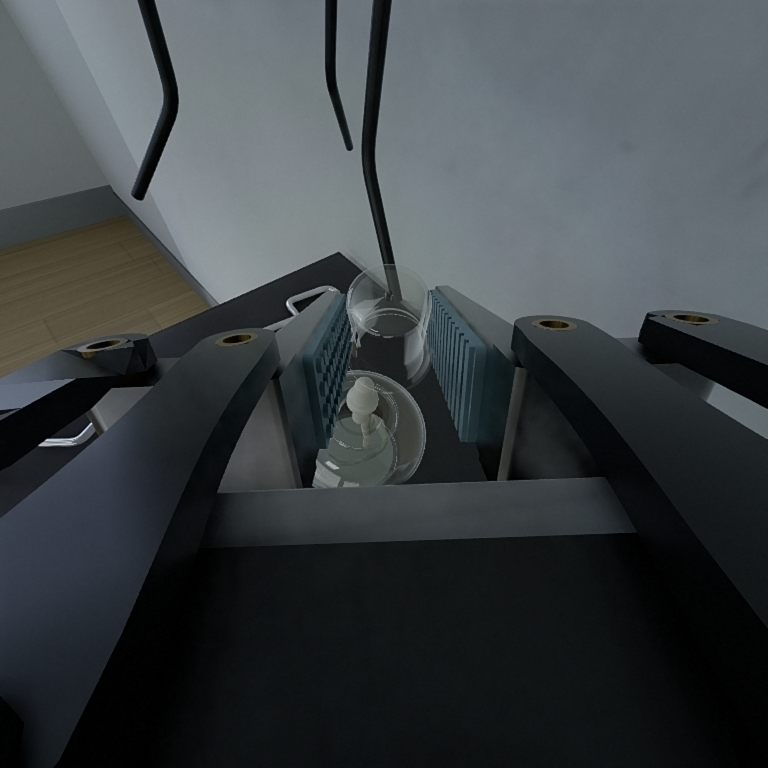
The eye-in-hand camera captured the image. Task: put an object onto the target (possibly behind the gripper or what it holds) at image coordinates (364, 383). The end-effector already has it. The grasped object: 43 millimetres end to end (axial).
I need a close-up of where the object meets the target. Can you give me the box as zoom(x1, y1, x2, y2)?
zoom(290, 270, 490, 470)
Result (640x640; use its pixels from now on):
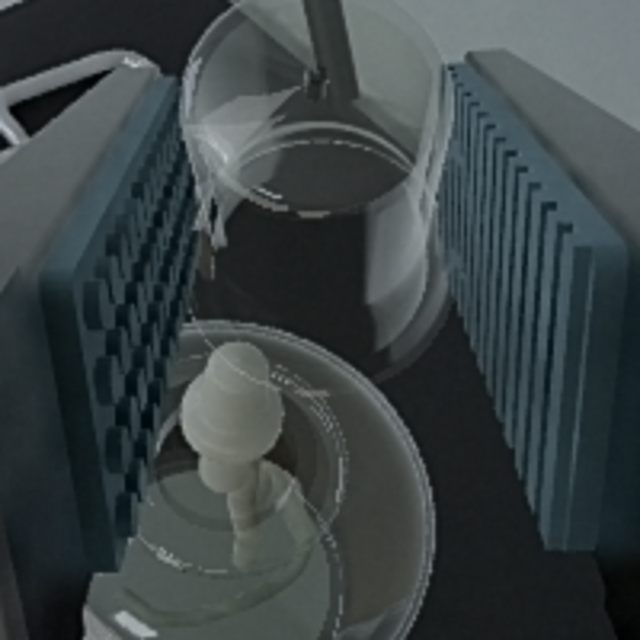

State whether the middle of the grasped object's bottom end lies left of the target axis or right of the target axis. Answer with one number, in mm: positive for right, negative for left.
8.8

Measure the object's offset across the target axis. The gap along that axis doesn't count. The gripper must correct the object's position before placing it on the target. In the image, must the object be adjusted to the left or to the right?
To the left

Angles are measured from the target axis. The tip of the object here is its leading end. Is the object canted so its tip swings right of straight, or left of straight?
Right

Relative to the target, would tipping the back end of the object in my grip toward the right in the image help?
Yes

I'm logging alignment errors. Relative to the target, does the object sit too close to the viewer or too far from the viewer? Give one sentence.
It sits too close to the viewer.

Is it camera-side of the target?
Yes.

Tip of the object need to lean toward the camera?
Yes
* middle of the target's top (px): (239,361)
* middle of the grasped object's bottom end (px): (319,264)
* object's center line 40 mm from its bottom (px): (316,91)
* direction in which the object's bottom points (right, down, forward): [0.03, 0.28, 0.96]
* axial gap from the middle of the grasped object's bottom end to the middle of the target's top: 37.9 mm
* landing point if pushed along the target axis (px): (286,409)
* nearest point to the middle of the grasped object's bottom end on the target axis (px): (259,208)
